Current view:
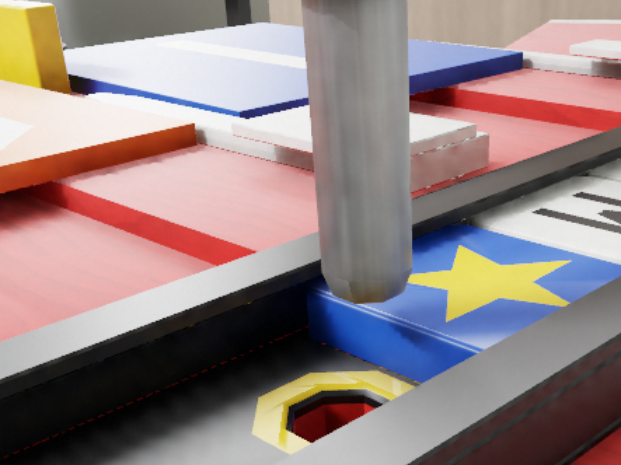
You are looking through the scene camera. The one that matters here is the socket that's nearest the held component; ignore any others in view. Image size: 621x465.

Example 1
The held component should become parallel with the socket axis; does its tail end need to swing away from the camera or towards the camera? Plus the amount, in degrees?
Away, 1°
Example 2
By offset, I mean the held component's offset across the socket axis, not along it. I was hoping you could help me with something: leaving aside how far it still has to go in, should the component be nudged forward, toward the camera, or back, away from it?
forward
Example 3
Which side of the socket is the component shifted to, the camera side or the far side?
The far side, 6 mm.
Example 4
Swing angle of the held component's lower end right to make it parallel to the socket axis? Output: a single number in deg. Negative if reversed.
-1
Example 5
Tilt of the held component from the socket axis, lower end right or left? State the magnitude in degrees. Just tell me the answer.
Right, 1°
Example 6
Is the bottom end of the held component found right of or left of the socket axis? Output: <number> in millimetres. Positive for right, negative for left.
3
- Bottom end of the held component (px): (368, 290)
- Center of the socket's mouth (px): (342, 412)
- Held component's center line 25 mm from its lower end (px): (355, 28)
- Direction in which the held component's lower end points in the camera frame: [0.04, 0.85, 0.52]
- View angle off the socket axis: 60°
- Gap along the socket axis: 11 mm
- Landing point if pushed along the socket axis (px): (371, 384)
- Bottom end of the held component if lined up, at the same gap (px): (337, 314)
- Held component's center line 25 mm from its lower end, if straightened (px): (359, 27)
